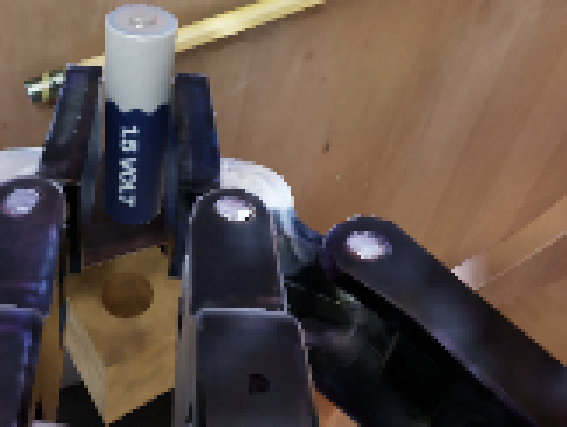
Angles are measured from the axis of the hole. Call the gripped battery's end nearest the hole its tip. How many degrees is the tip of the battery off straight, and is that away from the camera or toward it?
2°, toward the camera
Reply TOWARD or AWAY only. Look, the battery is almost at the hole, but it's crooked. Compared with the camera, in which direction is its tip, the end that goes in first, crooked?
TOWARD
